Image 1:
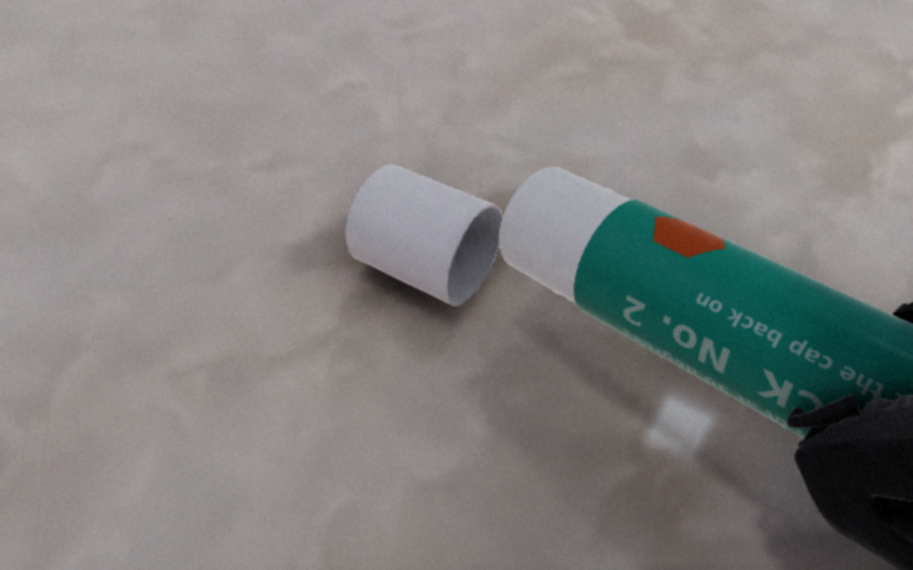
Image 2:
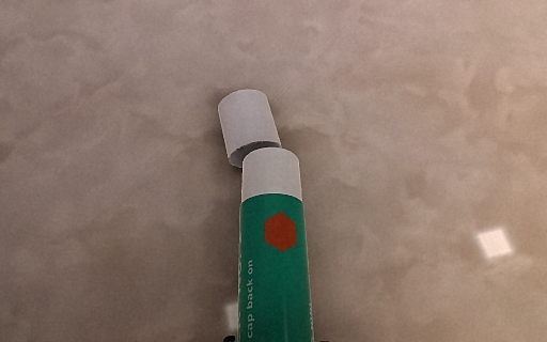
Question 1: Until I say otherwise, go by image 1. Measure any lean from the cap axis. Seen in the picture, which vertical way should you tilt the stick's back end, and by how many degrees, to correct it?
Up, 5°
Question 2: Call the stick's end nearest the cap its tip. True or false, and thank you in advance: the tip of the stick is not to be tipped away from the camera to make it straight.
True
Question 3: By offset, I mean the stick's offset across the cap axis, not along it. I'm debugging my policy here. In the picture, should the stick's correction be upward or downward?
Downward
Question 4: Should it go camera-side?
No.
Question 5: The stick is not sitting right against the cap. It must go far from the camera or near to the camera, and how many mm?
Far from the camera, by 6.7 mm.
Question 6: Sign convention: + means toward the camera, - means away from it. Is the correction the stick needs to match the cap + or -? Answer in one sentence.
The correction is -.
